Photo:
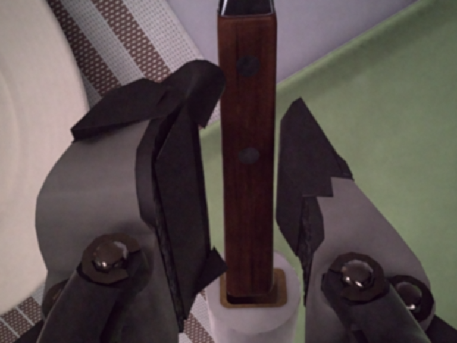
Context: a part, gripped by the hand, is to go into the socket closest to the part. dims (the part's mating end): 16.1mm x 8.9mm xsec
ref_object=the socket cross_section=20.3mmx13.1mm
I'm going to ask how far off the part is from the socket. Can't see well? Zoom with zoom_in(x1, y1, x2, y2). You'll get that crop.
zoom_in(90, 113, 320, 343)
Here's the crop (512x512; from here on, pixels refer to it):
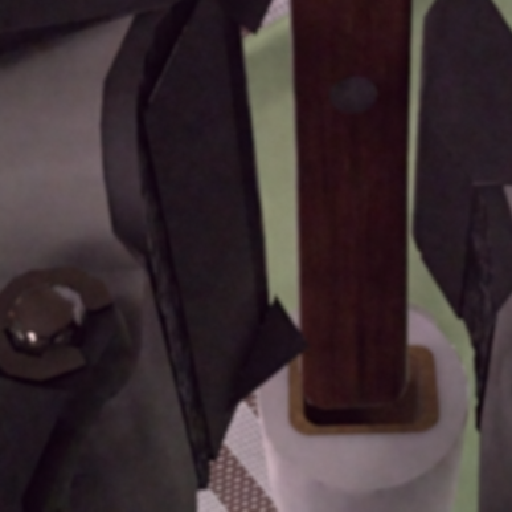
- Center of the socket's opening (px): (362, 389)
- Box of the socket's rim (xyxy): [302, 352, 425, 427]
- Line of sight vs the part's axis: 36°
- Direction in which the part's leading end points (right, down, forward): [0.03, 0.74, 0.67]
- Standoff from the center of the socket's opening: 16.5 mm
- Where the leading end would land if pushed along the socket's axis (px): (354, 434)
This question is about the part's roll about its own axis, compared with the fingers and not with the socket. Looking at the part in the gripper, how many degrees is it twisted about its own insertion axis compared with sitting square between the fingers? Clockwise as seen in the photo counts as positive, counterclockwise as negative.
-4°
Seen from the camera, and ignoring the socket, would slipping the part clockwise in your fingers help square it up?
Yes
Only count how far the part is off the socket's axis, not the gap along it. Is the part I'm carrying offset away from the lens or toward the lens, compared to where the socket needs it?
It's offset toward the lens.
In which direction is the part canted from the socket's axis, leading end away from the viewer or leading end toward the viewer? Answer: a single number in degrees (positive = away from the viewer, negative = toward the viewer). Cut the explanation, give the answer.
-8
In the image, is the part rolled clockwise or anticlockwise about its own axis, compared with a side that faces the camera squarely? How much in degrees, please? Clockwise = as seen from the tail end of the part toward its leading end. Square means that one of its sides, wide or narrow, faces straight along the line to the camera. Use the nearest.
4° anticlockwise
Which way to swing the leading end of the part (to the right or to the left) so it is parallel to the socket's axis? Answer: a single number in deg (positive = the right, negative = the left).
0
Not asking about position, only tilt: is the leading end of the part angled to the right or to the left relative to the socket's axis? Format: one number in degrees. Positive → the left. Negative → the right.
0
